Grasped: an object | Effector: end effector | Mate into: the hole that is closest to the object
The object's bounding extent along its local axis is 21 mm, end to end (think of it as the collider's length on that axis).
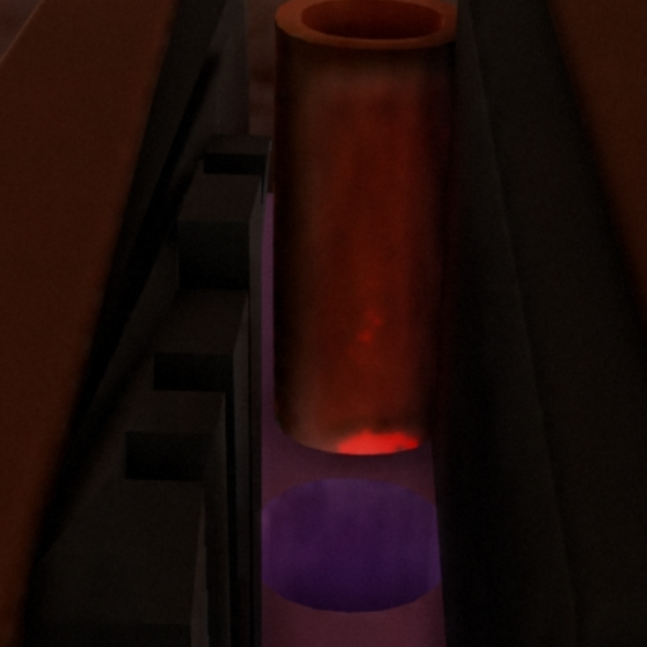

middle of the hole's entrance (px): (350, 542)
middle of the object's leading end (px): (360, 408)
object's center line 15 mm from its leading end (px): (368, 134)
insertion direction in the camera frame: [-0.03, 0.88, 0.47]
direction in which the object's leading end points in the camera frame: [-0.03, 0.93, 0.37]
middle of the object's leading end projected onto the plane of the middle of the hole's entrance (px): (356, 543)
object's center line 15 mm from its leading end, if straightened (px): (368, 153)
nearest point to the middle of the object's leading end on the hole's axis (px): (354, 407)
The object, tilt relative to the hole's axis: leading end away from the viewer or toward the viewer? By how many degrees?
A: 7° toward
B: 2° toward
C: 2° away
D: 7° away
A
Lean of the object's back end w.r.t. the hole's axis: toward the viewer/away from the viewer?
away
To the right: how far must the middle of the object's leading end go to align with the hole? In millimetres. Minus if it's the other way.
0
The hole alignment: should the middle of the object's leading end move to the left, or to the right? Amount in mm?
0 mm
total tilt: 7°
